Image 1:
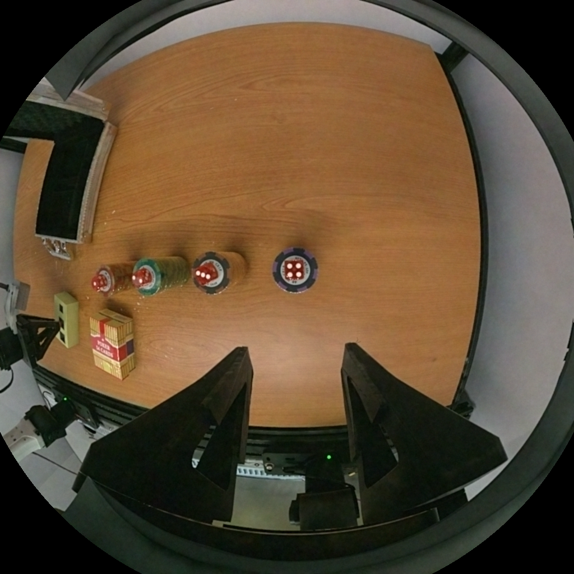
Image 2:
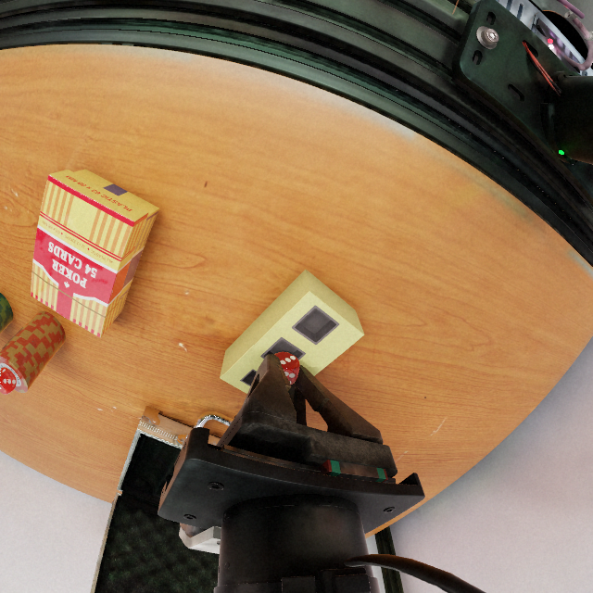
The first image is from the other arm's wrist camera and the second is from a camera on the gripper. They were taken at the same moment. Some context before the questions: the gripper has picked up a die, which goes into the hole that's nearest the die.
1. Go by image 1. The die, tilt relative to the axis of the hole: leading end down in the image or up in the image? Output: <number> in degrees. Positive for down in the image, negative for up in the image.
-2

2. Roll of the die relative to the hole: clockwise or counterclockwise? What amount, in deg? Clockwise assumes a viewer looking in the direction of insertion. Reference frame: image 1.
counterclockwise, 21 degrees
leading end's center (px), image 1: (59, 323)
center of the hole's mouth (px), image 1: (61, 323)
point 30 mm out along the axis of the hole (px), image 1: (50, 327)
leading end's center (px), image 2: (283, 361)
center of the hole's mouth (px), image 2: (283, 355)
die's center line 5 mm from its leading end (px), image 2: (283, 366)
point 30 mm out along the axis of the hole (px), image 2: (283, 387)
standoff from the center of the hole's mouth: 5.7 mm
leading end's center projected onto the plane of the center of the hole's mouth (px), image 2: (283, 355)
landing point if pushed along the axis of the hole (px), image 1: (61, 323)

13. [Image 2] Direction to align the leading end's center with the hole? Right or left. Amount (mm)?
right, 0.1 mm
